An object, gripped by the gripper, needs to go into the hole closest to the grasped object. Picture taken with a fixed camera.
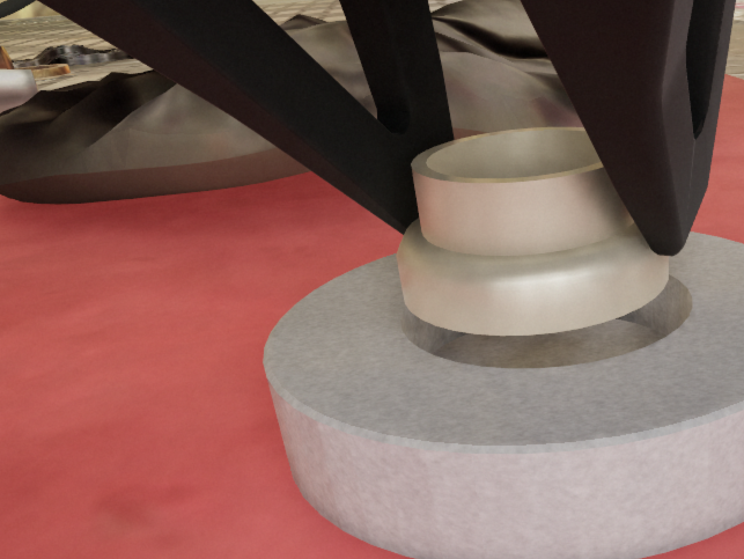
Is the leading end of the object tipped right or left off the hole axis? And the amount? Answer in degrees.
Right, 1°

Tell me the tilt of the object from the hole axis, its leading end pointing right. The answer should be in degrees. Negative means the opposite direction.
1

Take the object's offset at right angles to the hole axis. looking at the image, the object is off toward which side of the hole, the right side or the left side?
the left side

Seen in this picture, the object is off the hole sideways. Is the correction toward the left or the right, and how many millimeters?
Toward the right, 1 mm

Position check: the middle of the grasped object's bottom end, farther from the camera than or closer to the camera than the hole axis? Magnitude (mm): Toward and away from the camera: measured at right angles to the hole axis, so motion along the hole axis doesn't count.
Closer, 2 mm

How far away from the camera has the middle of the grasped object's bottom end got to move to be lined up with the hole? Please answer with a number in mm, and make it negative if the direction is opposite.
2

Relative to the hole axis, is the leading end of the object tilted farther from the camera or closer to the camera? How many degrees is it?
Farther, 1°
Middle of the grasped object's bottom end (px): [535, 279]
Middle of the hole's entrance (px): [546, 304]
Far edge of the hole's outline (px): [541, 257]
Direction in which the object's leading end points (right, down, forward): [0.08, 0.87, 0.50]
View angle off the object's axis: 69°
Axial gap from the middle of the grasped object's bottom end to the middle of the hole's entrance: 5 mm
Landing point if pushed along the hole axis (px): [538, 309]
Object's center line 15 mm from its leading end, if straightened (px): [527, 173]
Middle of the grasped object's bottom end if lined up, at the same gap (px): [543, 274]
